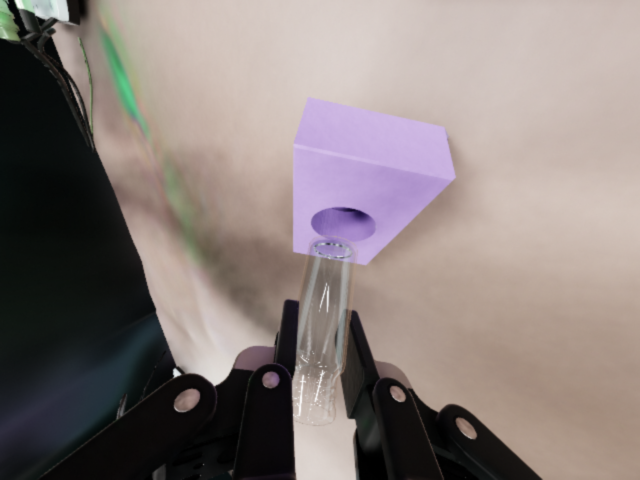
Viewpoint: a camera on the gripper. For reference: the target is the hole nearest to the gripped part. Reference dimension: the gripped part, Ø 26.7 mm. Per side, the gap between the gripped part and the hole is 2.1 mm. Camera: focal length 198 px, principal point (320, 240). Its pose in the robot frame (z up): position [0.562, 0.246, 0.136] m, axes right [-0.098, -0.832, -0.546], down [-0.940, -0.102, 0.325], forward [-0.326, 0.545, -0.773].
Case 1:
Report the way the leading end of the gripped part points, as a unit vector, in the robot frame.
[0.71, 0.15, -0.68]
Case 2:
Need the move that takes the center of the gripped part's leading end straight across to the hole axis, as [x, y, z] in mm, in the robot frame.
[11.9, -10.3, 8.0]
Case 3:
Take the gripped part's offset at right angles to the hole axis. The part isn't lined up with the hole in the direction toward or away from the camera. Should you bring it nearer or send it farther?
Nearer
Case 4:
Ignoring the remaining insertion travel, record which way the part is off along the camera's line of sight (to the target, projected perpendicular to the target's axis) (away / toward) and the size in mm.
Away, 17.3 mm
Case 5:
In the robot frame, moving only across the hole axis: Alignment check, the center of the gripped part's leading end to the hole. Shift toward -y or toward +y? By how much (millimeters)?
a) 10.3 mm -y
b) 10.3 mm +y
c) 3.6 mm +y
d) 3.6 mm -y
a
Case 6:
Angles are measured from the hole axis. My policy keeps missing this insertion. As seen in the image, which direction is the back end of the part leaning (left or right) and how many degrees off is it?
Left, 2 degrees
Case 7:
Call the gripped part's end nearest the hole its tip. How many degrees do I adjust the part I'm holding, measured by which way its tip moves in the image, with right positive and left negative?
-2°
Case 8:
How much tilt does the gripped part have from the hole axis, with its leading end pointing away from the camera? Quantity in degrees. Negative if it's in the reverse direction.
-4
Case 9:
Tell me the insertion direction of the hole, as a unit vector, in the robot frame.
[0.67, 0.22, -0.71]
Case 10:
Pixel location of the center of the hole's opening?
(342, 227)
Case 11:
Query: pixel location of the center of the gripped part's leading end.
(333, 244)
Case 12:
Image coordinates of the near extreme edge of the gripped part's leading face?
(334, 234)
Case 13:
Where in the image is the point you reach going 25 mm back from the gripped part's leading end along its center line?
(326, 290)
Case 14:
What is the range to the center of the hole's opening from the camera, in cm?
9.5 cm
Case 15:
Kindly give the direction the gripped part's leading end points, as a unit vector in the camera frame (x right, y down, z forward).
[0.18, -0.91, 0.38]
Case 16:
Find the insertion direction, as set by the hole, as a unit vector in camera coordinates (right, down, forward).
[0.14, -0.88, 0.45]
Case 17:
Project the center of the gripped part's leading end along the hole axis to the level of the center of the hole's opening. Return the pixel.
(334, 242)
